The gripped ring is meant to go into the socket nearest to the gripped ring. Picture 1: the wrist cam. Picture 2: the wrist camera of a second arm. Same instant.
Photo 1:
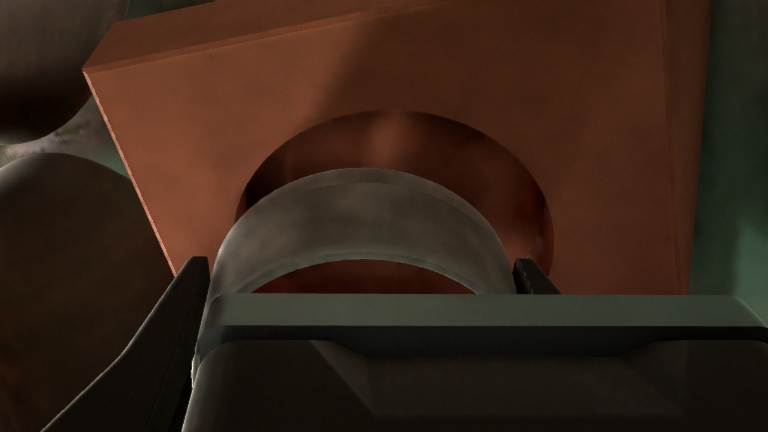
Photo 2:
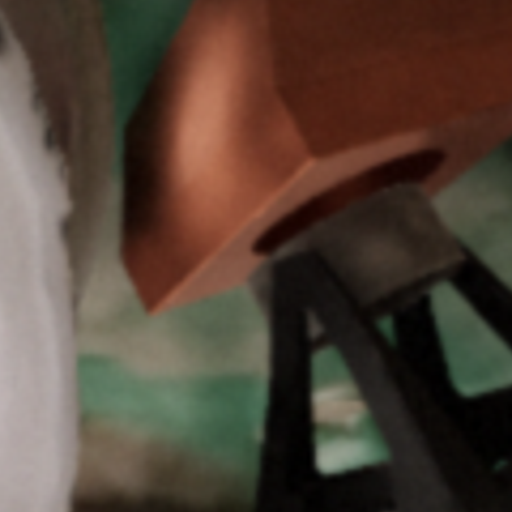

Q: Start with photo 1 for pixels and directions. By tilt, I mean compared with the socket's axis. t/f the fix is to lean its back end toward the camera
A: false

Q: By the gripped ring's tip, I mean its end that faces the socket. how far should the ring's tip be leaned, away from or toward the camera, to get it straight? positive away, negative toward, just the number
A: -2°

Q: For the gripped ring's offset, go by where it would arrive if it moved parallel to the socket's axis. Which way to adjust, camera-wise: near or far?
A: Near.

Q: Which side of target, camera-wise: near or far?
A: Far.

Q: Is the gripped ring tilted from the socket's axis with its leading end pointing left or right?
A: Left

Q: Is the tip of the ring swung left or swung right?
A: It's swung left.
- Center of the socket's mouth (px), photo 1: (392,252)
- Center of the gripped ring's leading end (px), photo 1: (362,295)
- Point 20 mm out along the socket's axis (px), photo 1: (390,320)
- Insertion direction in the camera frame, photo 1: [0.03, -0.57, 0.82]
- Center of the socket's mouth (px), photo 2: (348,204)
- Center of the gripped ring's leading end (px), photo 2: (331,234)
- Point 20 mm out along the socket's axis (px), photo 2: (380,264)
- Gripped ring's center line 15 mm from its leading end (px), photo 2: (358,278)
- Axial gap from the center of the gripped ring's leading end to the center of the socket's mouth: 5.7 mm
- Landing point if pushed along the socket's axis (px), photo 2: (322,217)
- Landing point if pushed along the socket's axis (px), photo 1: (364,276)

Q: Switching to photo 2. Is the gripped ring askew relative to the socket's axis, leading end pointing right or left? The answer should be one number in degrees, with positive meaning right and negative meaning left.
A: -3

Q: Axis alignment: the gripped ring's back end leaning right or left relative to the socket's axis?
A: Right

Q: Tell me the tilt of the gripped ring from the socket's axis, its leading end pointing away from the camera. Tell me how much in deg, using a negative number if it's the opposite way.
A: -2

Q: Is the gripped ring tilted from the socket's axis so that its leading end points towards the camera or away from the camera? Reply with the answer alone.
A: Towards
